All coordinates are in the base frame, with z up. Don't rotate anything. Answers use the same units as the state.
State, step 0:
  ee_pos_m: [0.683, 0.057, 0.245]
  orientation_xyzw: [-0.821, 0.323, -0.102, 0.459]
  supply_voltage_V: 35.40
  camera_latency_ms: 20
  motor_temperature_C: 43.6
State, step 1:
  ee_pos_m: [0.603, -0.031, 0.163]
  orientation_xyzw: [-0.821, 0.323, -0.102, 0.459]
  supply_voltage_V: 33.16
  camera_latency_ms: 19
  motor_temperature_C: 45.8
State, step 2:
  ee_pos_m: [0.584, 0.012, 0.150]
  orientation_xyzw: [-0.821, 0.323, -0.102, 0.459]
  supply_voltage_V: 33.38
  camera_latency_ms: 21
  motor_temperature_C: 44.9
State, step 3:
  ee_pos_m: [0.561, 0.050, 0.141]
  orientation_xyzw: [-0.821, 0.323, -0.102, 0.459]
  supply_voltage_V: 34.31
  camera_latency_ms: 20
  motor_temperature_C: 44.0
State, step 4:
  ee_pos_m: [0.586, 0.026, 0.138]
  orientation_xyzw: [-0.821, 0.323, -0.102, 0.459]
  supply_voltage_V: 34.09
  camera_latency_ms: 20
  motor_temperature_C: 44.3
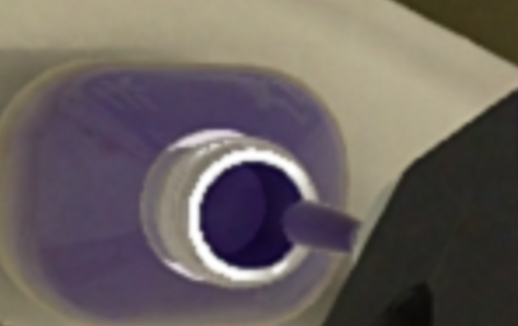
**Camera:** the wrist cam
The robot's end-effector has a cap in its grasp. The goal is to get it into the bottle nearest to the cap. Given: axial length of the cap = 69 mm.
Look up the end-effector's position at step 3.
[0.561, 0.050, 0.141]
